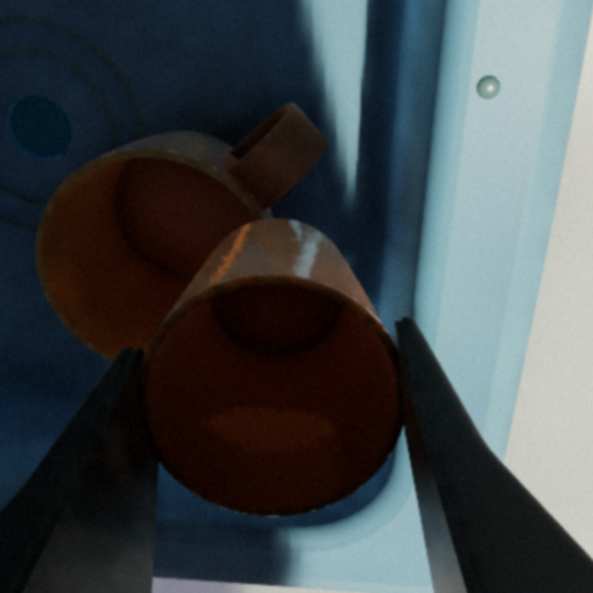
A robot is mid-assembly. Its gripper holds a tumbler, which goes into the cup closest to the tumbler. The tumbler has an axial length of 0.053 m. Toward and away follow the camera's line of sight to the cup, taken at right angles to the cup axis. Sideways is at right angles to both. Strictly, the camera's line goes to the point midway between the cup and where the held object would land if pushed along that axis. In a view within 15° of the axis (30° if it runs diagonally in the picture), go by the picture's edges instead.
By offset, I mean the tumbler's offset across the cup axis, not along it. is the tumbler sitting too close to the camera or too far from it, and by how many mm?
too close to the camera, 18.3 mm
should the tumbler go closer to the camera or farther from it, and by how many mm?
farther from the camera, 18.3 mm
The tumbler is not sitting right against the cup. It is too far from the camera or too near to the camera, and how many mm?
Too near to the camera, by 18.3 mm.
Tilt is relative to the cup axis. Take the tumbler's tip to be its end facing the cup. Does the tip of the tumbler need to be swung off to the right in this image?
Yes.
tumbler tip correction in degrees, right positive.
2
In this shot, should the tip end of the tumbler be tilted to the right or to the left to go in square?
It should be tilted to the right.
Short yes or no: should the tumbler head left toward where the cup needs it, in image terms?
Yes
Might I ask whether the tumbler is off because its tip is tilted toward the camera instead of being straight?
No
